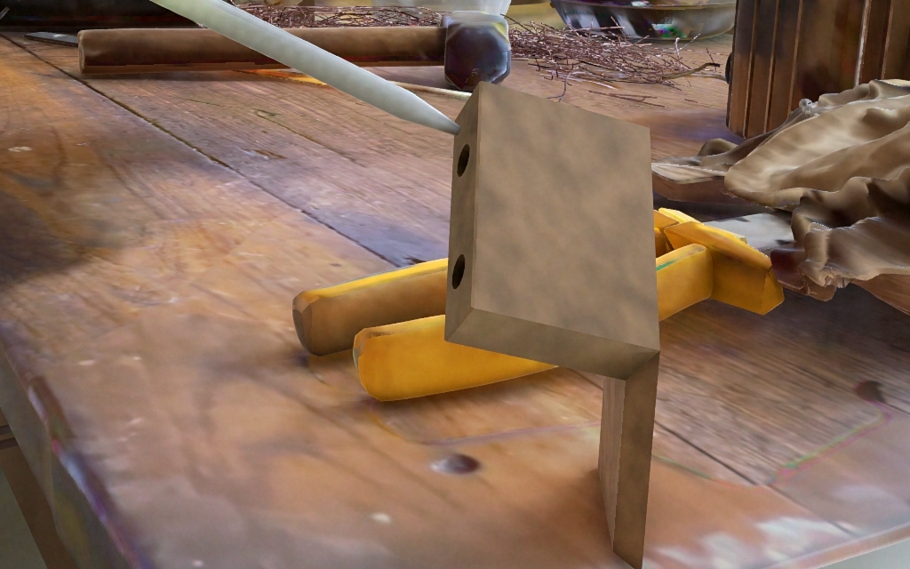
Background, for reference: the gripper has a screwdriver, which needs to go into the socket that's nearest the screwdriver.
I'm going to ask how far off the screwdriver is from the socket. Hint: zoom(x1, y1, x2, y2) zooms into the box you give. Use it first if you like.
zoom(320, 40, 520, 240)
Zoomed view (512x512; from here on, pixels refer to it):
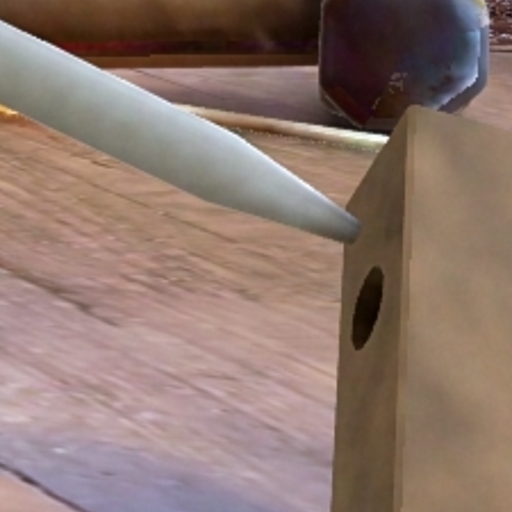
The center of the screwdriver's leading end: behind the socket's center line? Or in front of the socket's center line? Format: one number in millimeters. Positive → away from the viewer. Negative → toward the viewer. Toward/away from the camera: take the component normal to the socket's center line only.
-0.2
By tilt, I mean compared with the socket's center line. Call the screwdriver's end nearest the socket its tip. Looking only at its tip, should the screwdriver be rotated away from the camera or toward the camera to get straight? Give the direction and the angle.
Toward the camera, 3.7°
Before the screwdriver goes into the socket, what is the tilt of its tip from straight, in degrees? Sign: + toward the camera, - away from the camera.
-3.7°
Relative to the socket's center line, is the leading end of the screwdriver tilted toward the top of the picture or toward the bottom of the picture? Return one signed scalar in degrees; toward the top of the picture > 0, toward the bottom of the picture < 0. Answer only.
-10.2
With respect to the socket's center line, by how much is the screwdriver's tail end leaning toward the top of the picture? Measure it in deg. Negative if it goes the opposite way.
+10.2
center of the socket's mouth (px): (367, 307)
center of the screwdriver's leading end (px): (355, 233)
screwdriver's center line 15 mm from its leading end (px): (185, 151)
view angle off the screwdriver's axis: 71.3°
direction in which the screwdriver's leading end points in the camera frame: [0.85, 0.37, 0.36]
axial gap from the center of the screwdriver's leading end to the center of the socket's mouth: 2.5 mm
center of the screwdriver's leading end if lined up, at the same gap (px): (337, 299)
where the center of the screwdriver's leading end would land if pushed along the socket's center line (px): (385, 241)
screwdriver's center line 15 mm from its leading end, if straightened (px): (170, 184)
